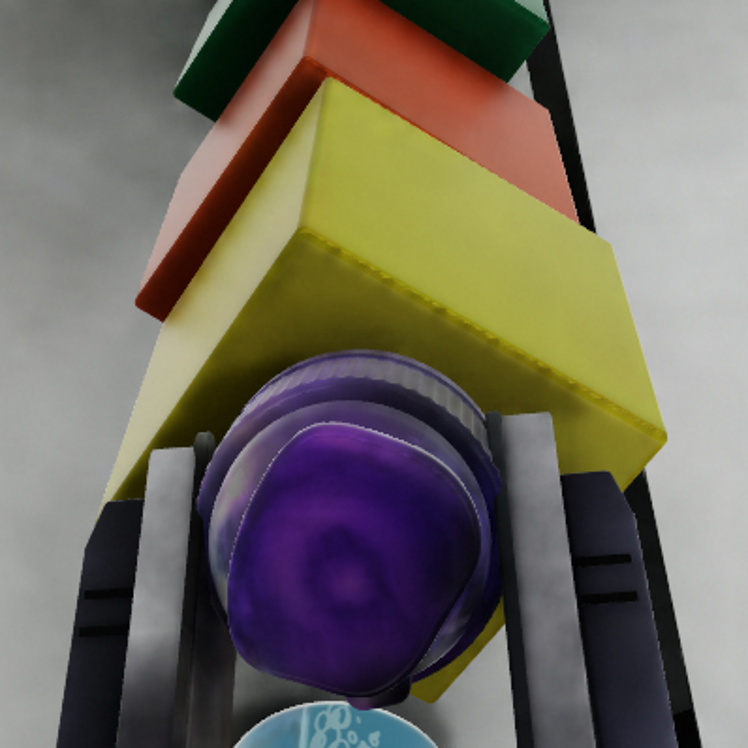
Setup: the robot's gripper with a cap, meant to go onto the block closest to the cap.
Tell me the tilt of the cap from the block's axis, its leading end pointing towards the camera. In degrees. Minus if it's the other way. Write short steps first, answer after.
If it were straight, the cap would be seen about 37° from end-on
It's seen about 15° from end-on
Its rear end leans 37 - 15 = 22° nearer to the camera, so its leading end points further from the camera
Answer: -22
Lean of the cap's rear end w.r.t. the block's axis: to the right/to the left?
Left
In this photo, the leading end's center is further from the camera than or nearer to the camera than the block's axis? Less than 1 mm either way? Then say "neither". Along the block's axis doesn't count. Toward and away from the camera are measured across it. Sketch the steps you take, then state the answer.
Leading end at (362, 493), block at (371, 487)
Gap along the axis ≈ 9.2 mm
Pushed straight on, it lands at (365, 443)
Its miss has a component of 43.8 px nearer to the camera
Scale that way ≈ 7.12 px/mm
Offset = 43.8 / 7.12 = 6.2 mm
Answer: Nearer
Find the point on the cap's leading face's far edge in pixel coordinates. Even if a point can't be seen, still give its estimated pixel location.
(351, 638)
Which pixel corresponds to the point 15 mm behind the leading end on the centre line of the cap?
(352, 532)
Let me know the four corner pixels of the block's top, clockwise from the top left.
(299, 223), (674, 441), (433, 712), (88, 531)
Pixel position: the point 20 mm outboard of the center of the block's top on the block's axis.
(365, 607)
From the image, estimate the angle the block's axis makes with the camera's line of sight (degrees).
37
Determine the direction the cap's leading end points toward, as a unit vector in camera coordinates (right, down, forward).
[0.10, 0.00, 1.00]
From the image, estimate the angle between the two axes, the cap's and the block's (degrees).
23
